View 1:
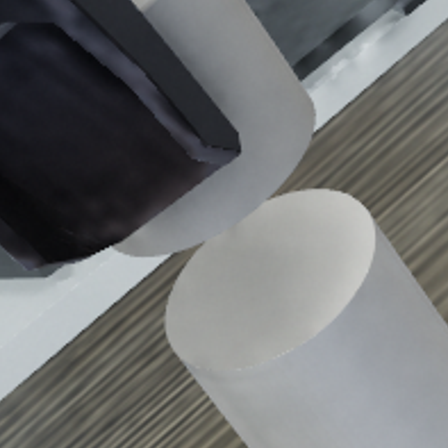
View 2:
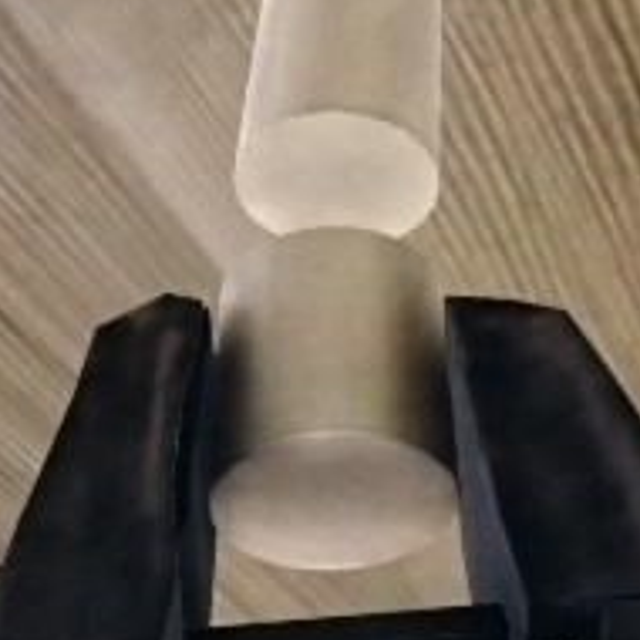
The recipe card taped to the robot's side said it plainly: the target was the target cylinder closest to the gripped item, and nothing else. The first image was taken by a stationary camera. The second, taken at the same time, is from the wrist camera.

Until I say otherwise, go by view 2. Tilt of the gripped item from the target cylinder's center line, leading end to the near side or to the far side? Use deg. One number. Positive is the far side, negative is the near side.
1
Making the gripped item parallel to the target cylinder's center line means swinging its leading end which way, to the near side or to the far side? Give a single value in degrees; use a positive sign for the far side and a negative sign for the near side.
-1
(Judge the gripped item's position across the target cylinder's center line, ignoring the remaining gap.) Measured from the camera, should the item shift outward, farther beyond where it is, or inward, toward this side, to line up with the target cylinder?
Inward
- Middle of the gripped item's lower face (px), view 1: [207, 168]
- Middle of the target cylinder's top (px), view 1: [268, 277]
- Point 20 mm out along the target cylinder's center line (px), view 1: [187, 166]
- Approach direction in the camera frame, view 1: [0.51, 0.66, 0.55]
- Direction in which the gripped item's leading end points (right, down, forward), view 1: [0.53, 0.70, 0.49]
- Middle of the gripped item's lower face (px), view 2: [331, 299]
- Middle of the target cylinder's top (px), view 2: [337, 184]
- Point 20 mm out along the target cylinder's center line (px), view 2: [327, 302]
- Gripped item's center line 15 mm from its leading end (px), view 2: [333, 400]
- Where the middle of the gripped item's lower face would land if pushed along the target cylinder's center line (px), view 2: [340, 193]
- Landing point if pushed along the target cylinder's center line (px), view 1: [280, 269]
